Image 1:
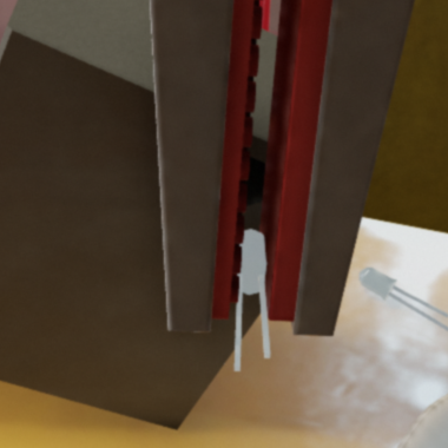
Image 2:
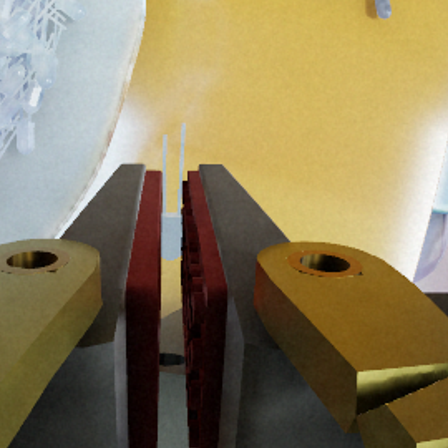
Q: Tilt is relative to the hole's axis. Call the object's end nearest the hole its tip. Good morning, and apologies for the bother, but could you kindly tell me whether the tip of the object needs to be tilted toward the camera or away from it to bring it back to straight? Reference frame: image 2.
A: Toward
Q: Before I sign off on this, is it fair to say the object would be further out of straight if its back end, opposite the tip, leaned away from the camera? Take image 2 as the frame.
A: No
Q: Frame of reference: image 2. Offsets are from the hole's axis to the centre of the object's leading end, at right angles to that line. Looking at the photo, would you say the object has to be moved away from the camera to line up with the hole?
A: Yes
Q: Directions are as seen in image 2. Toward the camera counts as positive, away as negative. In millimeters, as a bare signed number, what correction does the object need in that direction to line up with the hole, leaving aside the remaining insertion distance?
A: -6.4
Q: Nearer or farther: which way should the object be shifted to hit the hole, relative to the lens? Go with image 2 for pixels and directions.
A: Farther
